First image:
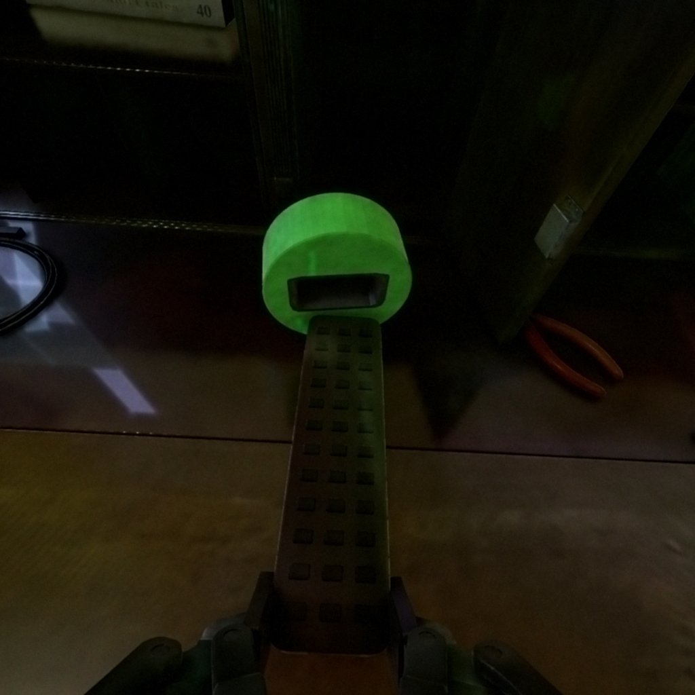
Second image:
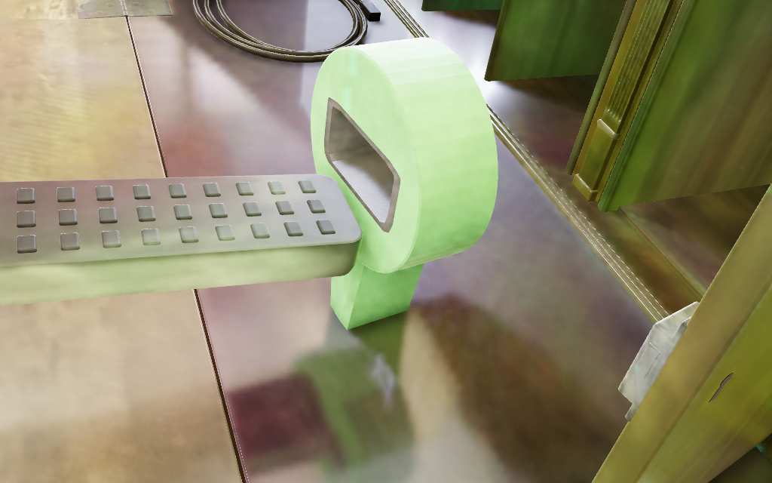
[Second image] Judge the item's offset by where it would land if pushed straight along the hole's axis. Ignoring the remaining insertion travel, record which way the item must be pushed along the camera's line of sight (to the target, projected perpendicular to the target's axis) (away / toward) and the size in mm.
Toward, 14.1 mm

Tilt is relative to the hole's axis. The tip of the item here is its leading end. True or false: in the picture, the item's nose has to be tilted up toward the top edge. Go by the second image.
True

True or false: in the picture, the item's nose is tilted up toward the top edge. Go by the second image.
False

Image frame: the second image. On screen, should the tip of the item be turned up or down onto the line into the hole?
up

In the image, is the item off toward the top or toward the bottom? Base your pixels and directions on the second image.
Bottom

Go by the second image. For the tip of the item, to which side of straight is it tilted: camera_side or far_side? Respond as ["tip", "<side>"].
["tip", "camera_side"]

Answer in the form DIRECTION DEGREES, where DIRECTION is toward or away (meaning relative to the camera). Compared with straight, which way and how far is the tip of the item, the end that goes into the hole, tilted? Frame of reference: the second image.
toward 3

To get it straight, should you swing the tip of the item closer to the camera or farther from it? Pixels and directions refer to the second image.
farther
